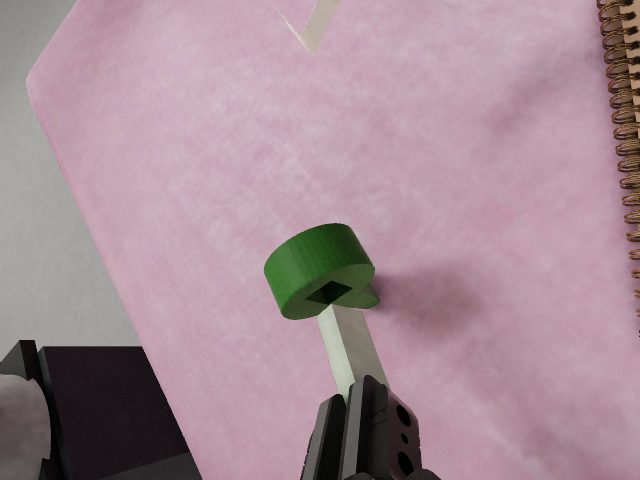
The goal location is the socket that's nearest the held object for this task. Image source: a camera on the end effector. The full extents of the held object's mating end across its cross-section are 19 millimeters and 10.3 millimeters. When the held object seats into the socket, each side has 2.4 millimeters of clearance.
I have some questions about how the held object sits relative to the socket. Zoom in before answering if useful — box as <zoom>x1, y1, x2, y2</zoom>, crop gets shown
<zoom>270, 250, 430, 410</zoom>
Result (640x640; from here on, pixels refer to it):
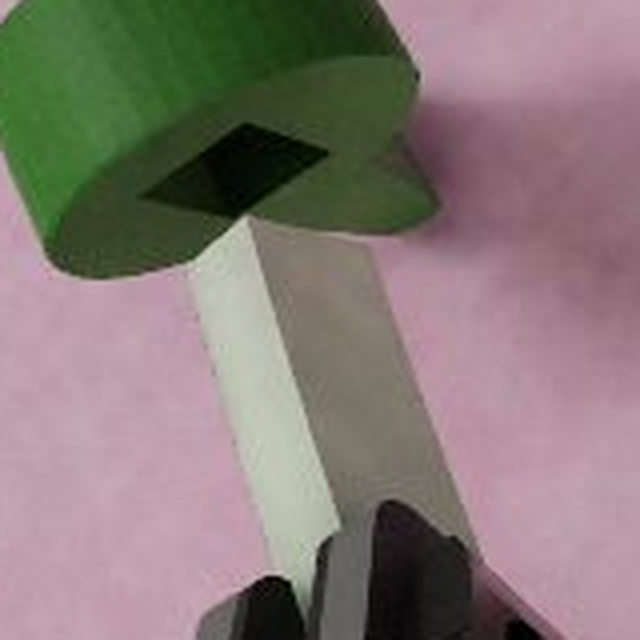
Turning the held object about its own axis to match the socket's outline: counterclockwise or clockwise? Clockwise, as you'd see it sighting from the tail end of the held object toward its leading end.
Clockwise
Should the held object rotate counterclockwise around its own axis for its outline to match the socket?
No
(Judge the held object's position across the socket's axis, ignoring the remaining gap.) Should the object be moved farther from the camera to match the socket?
Yes
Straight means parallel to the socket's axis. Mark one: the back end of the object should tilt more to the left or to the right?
right
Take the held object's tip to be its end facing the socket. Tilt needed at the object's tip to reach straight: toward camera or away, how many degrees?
Toward, 12°
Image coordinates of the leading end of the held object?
(279, 256)
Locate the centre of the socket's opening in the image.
(239, 174)
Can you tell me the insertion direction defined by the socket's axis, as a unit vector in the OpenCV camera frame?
[-0.42, -0.78, 0.45]
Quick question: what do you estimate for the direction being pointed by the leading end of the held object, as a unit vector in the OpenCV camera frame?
[-0.28, -0.72, 0.63]
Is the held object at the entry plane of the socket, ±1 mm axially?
No
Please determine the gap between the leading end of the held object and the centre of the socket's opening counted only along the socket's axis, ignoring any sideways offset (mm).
12.7
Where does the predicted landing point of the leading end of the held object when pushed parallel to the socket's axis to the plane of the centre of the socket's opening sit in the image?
(227, 155)
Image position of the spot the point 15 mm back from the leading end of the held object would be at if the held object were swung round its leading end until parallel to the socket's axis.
(345, 385)
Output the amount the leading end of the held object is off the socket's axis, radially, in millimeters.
7.2
